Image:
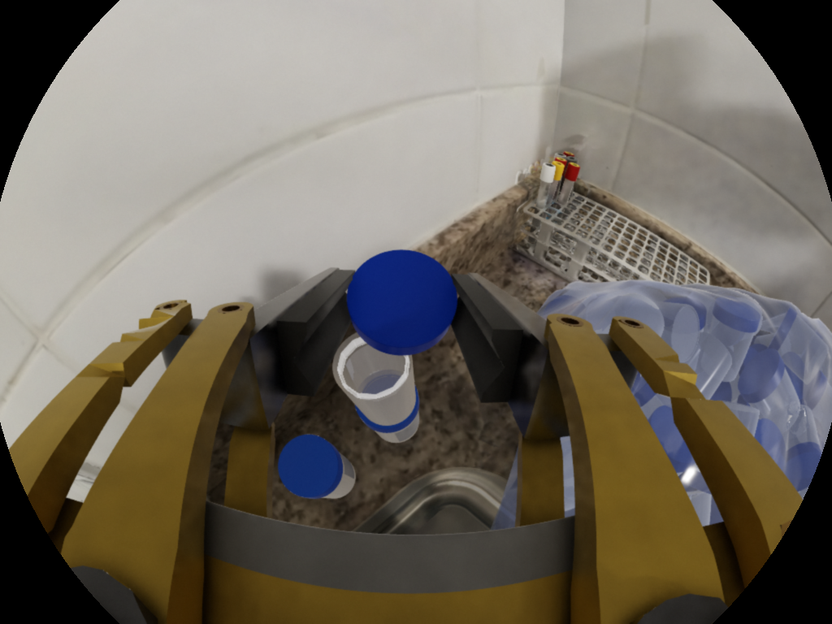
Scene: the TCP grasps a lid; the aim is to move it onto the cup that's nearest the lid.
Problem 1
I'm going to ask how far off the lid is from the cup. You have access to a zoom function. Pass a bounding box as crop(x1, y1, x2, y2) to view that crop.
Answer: crop(270, 190, 540, 460)
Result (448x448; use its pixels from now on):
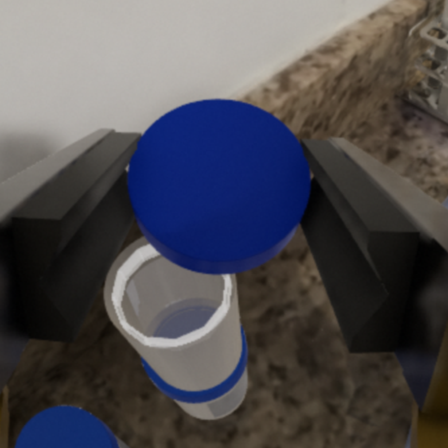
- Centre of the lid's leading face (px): (218, 191)
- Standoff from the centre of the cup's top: 40 mm
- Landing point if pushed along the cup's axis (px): (232, 268)

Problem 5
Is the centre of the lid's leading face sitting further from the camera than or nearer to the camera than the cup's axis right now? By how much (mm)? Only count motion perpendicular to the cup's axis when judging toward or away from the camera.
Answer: 0 mm

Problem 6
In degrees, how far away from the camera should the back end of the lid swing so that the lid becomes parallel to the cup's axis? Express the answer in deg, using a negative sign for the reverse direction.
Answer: +15

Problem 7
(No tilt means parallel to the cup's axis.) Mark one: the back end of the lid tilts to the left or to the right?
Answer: right

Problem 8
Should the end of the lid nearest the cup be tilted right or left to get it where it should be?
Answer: right
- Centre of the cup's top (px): (169, 287)
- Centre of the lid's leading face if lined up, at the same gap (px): (140, 214)
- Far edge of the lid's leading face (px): (197, 121)
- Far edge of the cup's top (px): (158, 239)
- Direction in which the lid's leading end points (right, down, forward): [-0.07, 0.43, 0.90]
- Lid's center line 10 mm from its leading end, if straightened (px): (213, 165)
